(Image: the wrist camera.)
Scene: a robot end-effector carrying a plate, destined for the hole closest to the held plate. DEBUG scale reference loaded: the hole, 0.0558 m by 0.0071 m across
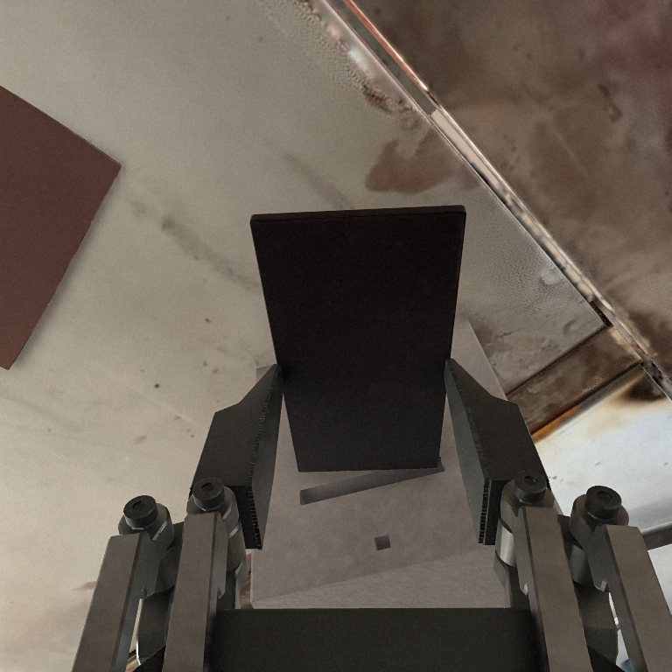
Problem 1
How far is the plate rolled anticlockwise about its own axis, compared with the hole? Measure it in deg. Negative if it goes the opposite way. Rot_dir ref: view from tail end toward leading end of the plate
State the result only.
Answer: -7
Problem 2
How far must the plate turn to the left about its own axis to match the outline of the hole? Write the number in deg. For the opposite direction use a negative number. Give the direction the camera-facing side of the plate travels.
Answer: -7
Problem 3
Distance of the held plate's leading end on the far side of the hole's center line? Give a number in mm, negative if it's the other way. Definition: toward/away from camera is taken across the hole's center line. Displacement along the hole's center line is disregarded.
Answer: 0.5
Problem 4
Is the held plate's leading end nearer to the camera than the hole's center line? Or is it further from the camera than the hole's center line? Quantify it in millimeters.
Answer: 0.5 mm further
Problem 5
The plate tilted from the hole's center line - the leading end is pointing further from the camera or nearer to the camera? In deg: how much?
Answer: 9° further
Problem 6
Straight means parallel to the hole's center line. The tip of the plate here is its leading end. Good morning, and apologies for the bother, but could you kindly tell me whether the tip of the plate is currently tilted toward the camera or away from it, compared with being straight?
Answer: Away
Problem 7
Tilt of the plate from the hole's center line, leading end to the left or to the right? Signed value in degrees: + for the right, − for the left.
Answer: -9
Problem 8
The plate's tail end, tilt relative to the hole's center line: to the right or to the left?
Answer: right
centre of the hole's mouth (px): (371, 480)
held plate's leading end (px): (367, 467)
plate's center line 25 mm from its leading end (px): (365, 426)
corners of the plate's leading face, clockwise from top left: (298, 466), (437, 461), (438, 468), (297, 473)
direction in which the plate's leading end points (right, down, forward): [0.06, 0.71, 0.70]
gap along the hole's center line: 7.3 mm
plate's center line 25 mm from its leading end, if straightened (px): (352, 420)
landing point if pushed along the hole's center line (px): (371, 479)
